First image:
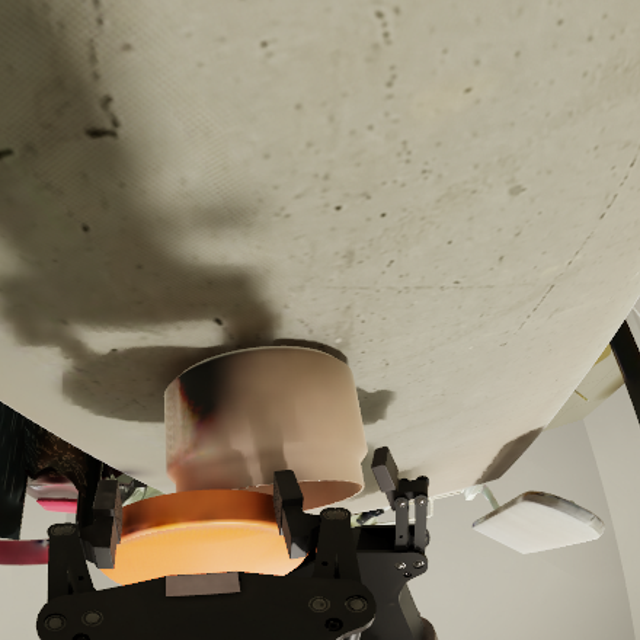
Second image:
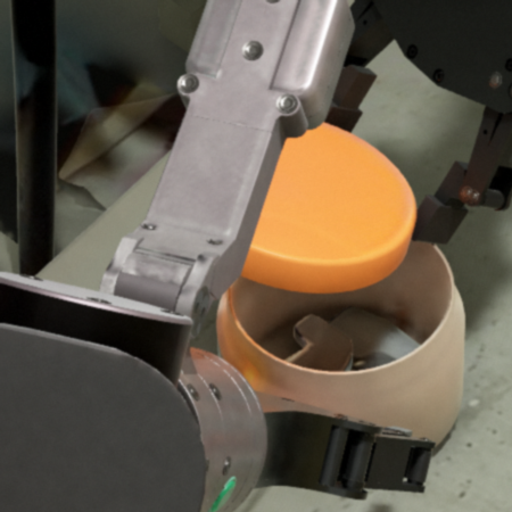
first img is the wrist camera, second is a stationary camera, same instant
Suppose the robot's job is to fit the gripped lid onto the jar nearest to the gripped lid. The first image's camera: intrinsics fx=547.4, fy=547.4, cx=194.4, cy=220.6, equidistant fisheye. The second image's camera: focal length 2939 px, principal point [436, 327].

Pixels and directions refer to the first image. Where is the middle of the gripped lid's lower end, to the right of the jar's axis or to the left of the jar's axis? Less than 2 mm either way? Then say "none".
left
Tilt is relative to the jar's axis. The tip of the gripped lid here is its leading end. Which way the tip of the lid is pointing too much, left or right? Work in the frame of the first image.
It points too much to the left.
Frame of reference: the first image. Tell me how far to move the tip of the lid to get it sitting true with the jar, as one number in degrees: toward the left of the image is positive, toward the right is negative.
-2°
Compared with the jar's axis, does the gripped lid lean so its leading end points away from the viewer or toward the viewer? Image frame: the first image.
away
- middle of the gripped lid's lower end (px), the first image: [201, 537]
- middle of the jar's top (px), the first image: [270, 502]
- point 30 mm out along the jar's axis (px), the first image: [277, 567]
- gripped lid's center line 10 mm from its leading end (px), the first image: [203, 557]
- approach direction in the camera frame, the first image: [-0.05, -0.76, 0.64]
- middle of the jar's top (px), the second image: [340, 289]
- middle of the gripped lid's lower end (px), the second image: [289, 213]
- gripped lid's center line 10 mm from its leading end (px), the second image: [295, 192]
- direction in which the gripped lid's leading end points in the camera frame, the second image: [-0.25, 0.76, 0.60]
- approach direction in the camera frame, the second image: [-0.01, 0.67, 0.74]
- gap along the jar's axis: 13.7 mm
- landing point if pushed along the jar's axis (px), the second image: [290, 240]
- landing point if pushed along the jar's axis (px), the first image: [200, 507]
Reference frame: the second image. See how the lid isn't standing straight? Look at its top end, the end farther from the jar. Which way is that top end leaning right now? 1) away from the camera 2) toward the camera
1
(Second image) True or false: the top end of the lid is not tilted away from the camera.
False
